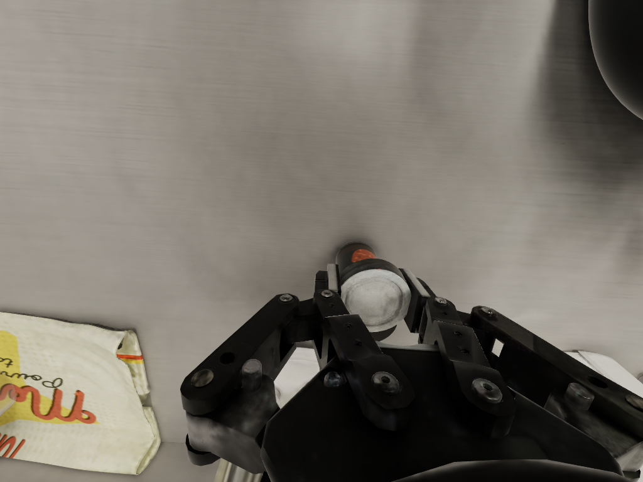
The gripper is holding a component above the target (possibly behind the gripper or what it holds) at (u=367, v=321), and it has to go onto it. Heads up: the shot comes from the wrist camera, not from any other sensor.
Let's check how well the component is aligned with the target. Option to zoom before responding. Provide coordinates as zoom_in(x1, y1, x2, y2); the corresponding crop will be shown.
zoom_in(230, 160, 480, 410)
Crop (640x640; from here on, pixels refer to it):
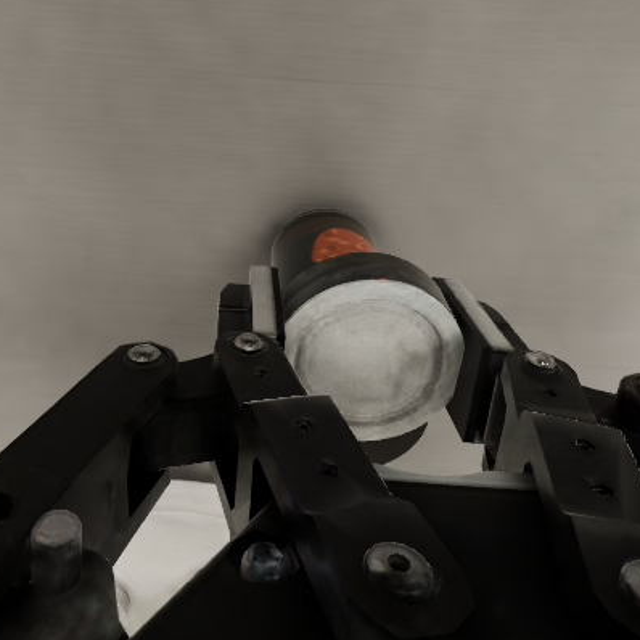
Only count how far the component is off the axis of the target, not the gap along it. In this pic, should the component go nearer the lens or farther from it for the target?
Farther
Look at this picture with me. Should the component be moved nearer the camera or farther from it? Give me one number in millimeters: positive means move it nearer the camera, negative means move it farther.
-35.1 mm
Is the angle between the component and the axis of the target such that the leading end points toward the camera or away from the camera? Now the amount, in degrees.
1 degree away
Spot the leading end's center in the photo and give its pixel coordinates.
[359, 331]
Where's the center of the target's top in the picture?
[353, 413]
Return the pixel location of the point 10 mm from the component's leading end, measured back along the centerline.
[366, 357]
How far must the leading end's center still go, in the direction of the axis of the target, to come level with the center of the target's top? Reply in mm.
13.0 mm
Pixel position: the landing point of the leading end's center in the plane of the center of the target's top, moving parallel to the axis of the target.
[351, 300]
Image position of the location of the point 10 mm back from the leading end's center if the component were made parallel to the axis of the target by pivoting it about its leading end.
[365, 358]
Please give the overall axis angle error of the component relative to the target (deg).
1
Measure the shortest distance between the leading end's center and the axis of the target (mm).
35.5
